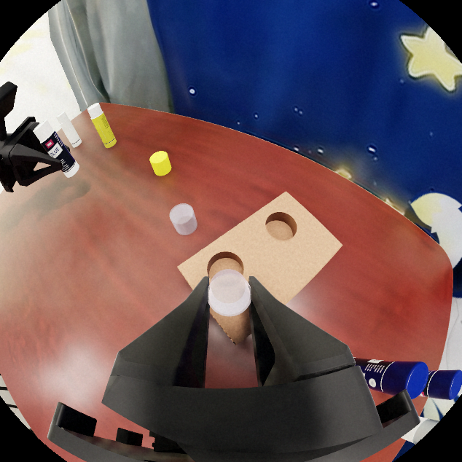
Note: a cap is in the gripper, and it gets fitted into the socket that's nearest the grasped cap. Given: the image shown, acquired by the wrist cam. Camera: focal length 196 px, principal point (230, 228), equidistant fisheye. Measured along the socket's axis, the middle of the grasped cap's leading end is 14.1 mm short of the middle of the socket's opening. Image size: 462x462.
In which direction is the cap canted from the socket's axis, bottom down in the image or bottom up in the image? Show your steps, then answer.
Bottom at (228, 287)
20 mm back along its center line: (229, 293)
If it were straight, that would be at (227, 280)
The difference has a component of 13.0 px down in the image
At about 1.67 px/mm, that's 13.0 / 1.67 = 7.8 mm
Its tail end leans asin(7.8 / 20) = 23° that way, so its bottom points up in the image
=> up

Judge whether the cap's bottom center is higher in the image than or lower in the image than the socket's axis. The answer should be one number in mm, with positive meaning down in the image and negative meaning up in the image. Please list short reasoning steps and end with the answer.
Bottom at (228, 287), socket at (225, 268)
Gap along the axis ≈ 14.1 mm
Pushed straight in, it lands at (228, 291)
Its miss has a component of 22.6 px down in the image
Scale that way ≈ 1.27 px/mm
Offset = 22.6 / 1.27 = 17.8 mm
=> 17.8

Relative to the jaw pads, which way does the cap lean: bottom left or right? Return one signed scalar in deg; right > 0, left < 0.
0
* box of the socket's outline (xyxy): [207, 251, 243, 286]
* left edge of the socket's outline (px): (207, 268)
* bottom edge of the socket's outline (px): (225, 286)
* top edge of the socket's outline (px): (225, 251)
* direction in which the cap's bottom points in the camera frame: [-0.04, 0.10, 0.99]
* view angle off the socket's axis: 17 deg
